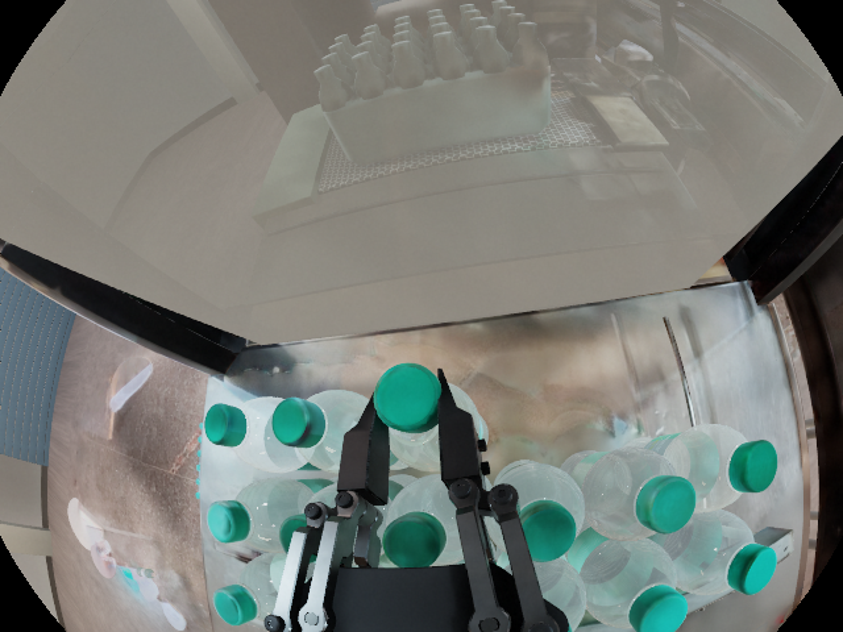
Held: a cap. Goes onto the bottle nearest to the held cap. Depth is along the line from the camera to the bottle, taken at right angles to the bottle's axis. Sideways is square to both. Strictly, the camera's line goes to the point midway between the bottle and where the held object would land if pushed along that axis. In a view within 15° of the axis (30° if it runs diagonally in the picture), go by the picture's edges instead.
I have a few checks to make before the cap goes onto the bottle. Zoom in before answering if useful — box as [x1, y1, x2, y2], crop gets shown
[370, 350, 520, 500]
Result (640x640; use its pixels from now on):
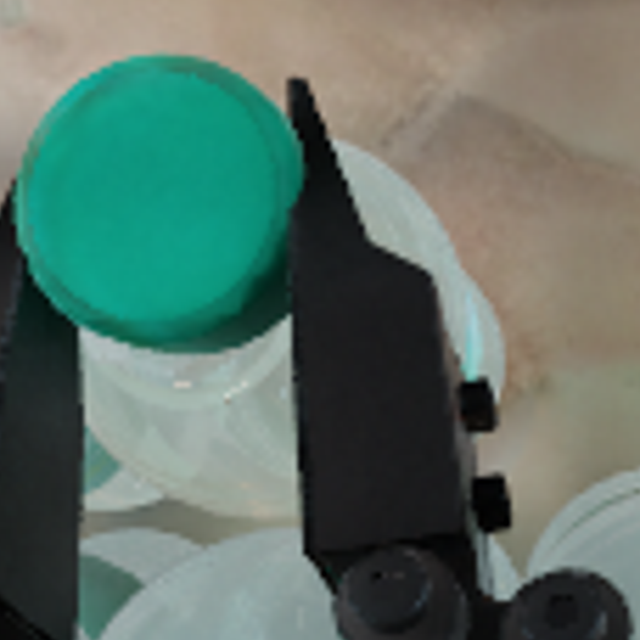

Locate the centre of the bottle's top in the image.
[150, 276]

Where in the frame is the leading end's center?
[194, 219]

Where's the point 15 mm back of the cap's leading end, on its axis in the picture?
[156, 198]

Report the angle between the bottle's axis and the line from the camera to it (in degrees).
18.1°

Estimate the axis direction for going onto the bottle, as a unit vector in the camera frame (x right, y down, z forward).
[0.24, 0.40, 0.88]

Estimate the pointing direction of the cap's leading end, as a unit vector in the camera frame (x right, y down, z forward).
[0.24, 0.39, 0.89]

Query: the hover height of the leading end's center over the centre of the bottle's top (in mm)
15.5 mm

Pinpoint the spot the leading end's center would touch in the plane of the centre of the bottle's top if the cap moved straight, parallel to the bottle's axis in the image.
[227, 239]

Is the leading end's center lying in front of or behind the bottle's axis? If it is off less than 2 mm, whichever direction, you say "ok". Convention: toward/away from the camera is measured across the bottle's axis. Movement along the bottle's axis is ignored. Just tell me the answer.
In front

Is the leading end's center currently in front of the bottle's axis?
Yes

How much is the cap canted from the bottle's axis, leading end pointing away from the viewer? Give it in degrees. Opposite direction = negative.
0.4

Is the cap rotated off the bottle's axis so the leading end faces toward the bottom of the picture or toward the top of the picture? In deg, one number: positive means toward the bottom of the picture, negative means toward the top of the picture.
-0.8

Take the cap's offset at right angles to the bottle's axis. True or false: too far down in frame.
False
